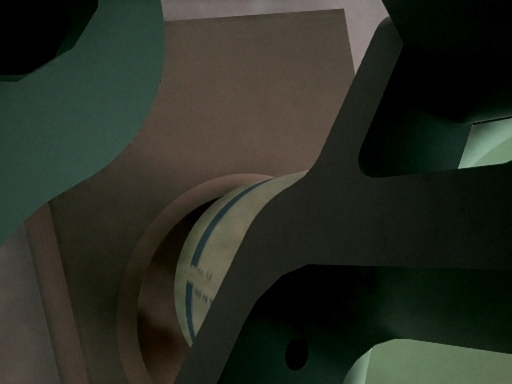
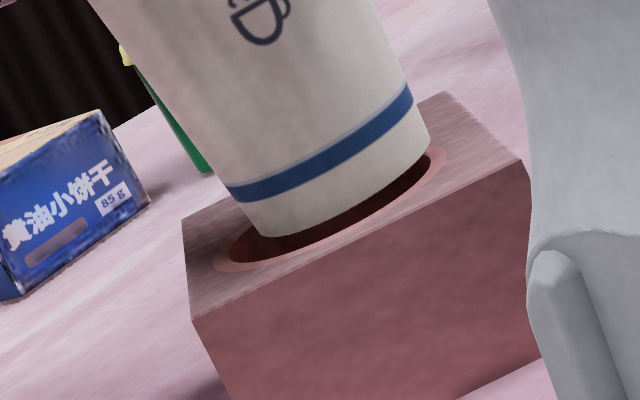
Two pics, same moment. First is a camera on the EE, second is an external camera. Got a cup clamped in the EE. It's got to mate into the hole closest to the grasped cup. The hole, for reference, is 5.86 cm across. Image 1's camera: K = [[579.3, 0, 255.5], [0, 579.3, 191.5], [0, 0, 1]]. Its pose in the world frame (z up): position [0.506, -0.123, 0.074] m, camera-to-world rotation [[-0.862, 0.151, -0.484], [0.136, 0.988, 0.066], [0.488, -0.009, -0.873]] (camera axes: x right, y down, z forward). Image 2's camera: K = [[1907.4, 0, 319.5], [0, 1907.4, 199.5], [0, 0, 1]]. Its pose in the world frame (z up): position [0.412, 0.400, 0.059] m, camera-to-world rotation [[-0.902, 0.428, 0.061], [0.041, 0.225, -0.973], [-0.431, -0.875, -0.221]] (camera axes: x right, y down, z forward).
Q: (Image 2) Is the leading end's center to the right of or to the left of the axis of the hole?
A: right
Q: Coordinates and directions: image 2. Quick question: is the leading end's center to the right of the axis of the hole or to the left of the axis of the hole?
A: right
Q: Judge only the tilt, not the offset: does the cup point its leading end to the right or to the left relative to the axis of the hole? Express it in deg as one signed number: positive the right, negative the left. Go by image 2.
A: +4
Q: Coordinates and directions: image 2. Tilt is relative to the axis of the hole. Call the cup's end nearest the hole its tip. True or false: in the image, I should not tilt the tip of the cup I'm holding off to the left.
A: False
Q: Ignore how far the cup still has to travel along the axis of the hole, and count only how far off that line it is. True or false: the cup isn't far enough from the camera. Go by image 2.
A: False
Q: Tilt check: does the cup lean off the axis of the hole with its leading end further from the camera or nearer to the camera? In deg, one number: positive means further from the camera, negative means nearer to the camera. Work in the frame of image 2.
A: +1
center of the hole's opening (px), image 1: (250,308)
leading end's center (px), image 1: (272,282)
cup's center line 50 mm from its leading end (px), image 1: (404,329)
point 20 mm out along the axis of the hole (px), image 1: (293,323)
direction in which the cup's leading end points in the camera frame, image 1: [-0.44, -0.02, 0.90]
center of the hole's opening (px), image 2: (328,207)
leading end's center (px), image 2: (344,184)
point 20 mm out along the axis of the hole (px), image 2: (295,139)
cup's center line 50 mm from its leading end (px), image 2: (250,20)
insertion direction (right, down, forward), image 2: [0.43, 0.88, 0.22]
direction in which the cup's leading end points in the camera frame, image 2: [0.48, 0.84, 0.24]
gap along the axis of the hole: 2 mm
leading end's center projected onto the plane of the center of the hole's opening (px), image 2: (348,192)
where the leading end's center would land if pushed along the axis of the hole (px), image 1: (267,281)
